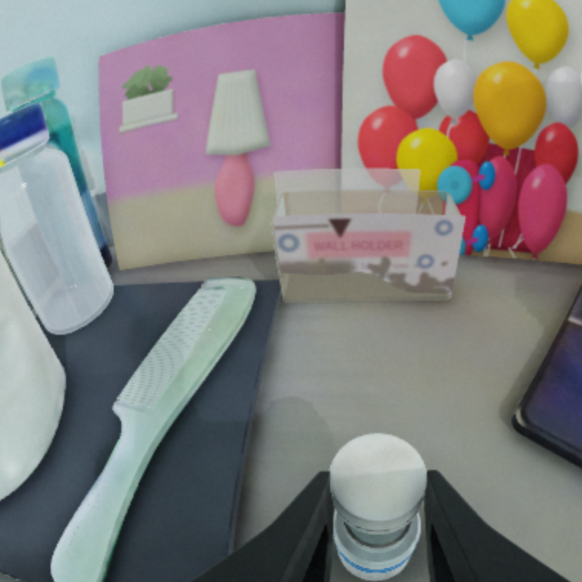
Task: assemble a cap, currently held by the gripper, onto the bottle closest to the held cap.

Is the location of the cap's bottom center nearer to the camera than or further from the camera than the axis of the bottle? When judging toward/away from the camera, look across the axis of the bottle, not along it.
further

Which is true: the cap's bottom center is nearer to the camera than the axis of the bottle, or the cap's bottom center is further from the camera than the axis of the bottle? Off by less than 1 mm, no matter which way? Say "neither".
further

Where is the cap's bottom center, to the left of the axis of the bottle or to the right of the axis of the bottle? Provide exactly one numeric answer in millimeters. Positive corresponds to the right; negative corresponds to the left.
-0.6

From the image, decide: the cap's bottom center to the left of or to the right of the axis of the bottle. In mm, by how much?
left, 0.6 mm
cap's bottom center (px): (377, 490)
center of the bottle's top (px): (377, 515)
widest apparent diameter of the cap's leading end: 92 px
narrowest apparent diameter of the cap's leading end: 84 px
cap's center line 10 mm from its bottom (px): (378, 477)
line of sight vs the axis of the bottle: 19.3°
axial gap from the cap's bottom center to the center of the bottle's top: 6.8 mm
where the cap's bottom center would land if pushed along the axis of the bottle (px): (376, 498)
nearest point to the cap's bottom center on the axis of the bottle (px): (378, 508)
